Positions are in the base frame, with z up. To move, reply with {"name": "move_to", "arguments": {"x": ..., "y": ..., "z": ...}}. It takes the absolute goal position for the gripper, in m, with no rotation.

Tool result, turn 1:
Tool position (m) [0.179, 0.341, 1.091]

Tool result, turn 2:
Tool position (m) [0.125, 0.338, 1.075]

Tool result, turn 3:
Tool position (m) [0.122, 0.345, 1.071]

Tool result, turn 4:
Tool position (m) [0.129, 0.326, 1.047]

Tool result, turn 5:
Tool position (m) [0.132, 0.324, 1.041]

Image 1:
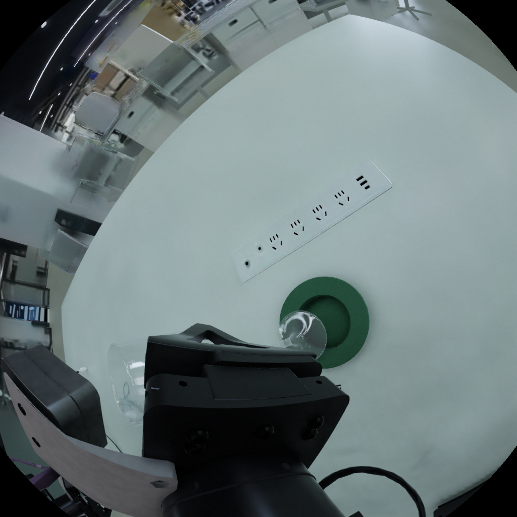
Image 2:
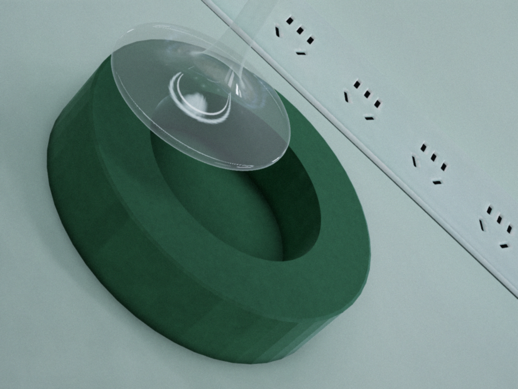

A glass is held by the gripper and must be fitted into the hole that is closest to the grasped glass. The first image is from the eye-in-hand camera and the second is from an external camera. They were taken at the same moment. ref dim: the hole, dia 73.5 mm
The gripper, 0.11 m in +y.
{"name": "move_to", "arguments": {"x": 0.132, "y": 0.434, "z": 1.041}}
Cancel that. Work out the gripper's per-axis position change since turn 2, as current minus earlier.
[0.007, -0.014, -0.034]
